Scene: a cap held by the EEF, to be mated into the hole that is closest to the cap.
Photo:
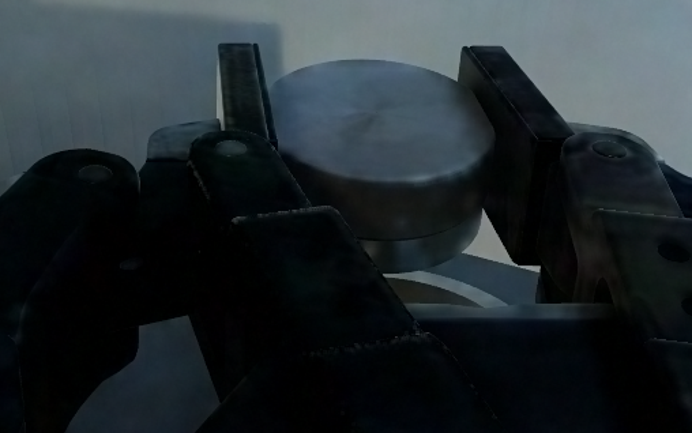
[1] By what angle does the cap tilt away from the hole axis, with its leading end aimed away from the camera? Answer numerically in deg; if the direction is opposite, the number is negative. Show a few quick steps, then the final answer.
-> If it were straight, the cap would be seen about 68° from end-on
It's seen about 54° from end-on
Its rear end leans 68 - 54 = 14° towards the camera, so its leading end points away from the camera
Answer: 14
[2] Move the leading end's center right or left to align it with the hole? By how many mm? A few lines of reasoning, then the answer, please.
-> Leading end at (368, 200), hole at (394, 330)
Gap along the axis ≈ 22.0 mm
Pushed straight in, it lands at (361, 317)
Its miss has a component of 33.9 px left
Scale that way ≈ 5.84 px/mm
Offset = 33.9 / 5.84 = 5.8 mm
Answer: 5.8 mm right
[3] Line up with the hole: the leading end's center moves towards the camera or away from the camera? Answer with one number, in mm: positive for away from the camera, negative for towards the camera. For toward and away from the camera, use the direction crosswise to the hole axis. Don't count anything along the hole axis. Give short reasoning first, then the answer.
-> Leading end at (368, 200), hole at (394, 330)
Gap along the axis ≈ 22.0 mm
Pushed straight in, it lands at (361, 317)
Its miss has a component of 9.1 px away from the camera
Scale that way ≈ 2.83 px/mm
Offset = 9.1 / 2.83 = 3.2 mm
Answer: -3.2
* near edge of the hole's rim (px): (392, 398)
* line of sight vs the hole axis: 61°
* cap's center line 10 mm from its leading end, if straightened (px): (371, 145)
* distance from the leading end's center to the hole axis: 6.6 mm
